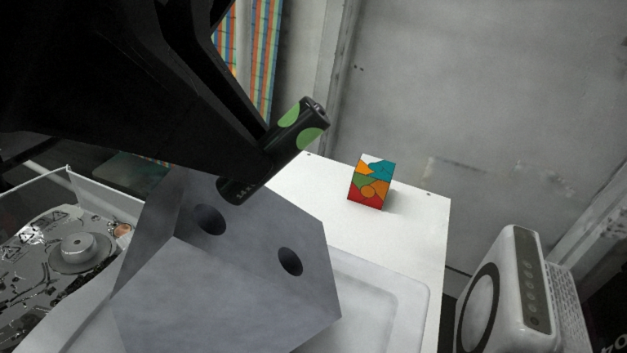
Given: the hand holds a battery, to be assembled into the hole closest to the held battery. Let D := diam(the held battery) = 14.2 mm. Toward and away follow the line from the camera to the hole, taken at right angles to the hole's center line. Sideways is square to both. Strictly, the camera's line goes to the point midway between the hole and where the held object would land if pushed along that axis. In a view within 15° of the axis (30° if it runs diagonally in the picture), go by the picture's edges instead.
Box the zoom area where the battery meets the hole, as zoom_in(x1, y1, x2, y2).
zoom_in(130, 80, 300, 250)
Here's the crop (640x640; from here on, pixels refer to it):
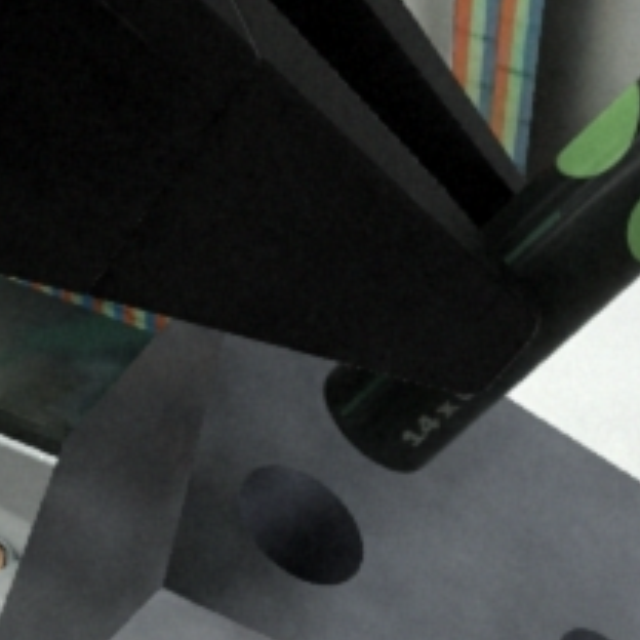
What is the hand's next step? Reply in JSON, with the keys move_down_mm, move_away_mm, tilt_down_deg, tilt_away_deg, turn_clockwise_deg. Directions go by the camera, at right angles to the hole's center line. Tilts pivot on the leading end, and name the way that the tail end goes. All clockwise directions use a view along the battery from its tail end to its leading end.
{"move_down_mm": 2.3, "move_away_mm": -9.5, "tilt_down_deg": -2, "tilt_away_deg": -2, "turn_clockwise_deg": 0}
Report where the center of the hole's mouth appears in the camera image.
[302, 524]
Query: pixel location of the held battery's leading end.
[373, 423]
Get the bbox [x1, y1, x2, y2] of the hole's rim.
[238, 465, 363, 585]
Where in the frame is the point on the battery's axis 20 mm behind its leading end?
[501, 305]
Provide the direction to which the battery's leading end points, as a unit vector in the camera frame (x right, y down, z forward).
[-0.73, 0.61, 0.32]
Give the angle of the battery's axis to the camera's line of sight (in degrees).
60.1
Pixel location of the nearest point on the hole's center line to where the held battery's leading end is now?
[352, 474]
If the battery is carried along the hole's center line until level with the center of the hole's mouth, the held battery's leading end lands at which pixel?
[326, 470]
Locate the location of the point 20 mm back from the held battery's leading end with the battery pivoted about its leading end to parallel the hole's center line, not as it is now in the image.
[493, 302]
